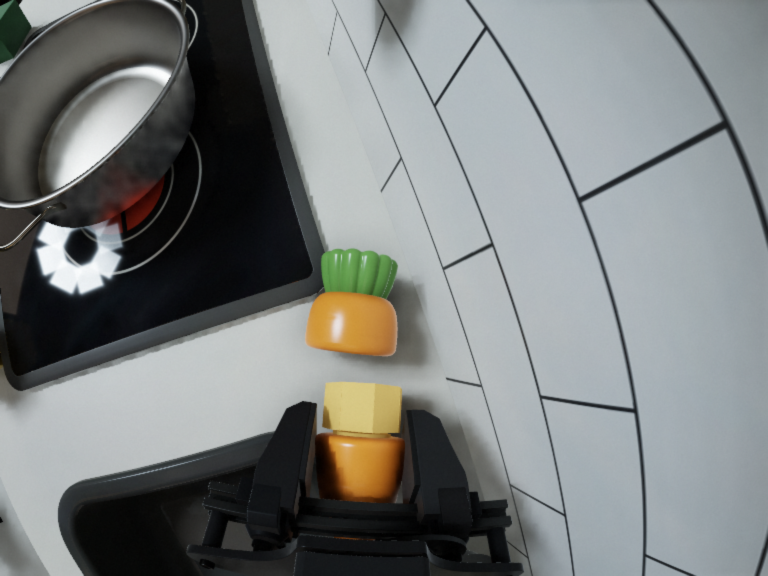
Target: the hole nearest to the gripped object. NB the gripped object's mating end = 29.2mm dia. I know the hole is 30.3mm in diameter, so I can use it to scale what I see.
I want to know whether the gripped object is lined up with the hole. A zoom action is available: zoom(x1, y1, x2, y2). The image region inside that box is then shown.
zoom(270, 280, 520, 530)
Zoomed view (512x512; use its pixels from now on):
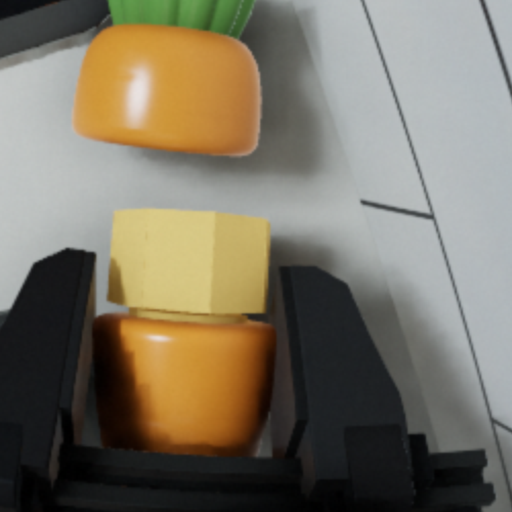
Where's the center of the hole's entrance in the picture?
(162, 147)
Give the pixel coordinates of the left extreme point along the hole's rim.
(84, 137)
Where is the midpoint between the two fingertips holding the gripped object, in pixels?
(188, 314)
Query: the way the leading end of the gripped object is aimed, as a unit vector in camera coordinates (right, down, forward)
[0.05, -0.93, 0.36]
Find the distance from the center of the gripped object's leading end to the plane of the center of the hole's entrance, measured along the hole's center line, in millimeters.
13.2 mm
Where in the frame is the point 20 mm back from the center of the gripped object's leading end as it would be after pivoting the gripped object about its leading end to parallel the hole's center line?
(184, 315)
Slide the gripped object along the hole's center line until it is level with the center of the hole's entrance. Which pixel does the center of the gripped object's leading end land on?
(200, 151)
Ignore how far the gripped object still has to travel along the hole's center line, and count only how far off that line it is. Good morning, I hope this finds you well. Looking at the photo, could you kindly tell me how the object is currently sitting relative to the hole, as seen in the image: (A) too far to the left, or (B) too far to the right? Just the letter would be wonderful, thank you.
B
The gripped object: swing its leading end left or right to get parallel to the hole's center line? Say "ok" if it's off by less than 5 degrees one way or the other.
ok
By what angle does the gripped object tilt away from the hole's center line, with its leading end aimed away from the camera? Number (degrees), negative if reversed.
12
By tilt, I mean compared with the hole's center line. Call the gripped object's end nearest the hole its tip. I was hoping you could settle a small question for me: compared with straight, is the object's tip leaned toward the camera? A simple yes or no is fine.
No
